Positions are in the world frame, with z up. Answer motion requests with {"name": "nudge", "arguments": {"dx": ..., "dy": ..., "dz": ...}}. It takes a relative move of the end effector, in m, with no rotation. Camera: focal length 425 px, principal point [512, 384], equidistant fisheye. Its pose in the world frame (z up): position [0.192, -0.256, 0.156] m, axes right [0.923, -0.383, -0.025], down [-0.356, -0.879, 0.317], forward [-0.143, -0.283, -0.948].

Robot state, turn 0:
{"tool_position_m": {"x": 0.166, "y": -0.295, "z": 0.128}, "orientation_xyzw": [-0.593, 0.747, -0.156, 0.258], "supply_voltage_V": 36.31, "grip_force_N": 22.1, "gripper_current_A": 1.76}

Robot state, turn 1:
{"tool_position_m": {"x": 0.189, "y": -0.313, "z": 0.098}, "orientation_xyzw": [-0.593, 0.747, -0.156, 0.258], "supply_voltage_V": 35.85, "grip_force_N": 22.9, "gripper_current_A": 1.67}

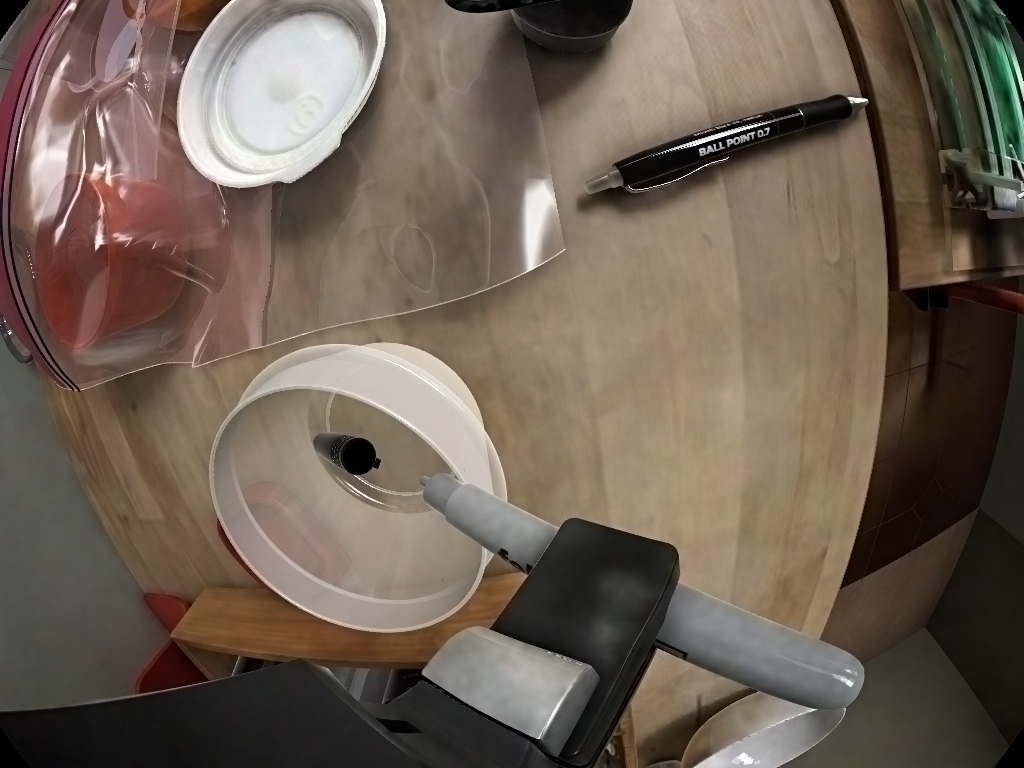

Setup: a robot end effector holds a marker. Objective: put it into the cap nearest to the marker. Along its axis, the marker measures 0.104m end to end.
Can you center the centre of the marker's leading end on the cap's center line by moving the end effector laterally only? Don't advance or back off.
{"name": "nudge", "arguments": {"dx": -0.002, "dy": 0.004, "dz": 0.002}}
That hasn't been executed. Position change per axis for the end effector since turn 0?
{"x": 0.023, "y": -0.018, "z": -0.030}
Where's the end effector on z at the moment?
0.098 m
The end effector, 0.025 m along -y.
{"name": "nudge", "arguments": {"dx": 0.000, "dy": -0.025, "dz": 0.000}}
